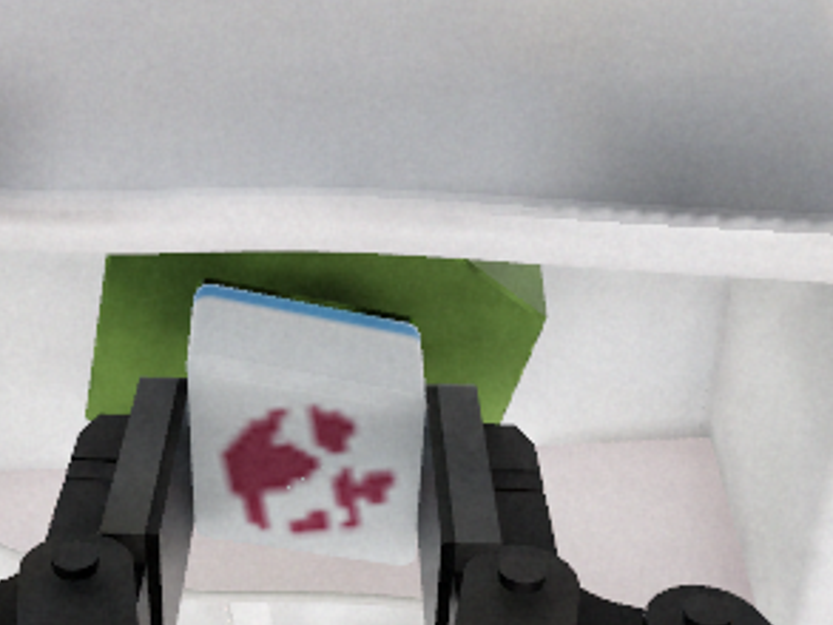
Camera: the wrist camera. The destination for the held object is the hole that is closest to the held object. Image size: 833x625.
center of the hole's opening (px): (306, 373)
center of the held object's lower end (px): (307, 385)
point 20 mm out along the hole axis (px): (302, 474)
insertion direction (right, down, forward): [0.03, -0.73, 0.68]
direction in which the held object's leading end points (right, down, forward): [0.00, -0.62, 0.79]
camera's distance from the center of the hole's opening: 22.7 cm
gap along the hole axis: 12 mm
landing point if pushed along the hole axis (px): (309, 325)
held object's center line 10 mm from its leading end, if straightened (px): (305, 438)

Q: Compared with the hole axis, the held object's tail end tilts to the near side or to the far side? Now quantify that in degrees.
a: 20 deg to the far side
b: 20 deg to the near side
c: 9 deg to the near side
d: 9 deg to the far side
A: c

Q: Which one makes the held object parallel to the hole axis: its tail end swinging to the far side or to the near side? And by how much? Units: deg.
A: 9 deg to the far side

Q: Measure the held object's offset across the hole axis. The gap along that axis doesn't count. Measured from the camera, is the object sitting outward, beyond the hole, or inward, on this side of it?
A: Inward

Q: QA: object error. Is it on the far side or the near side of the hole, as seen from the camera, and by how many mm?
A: Near side, 10 mm
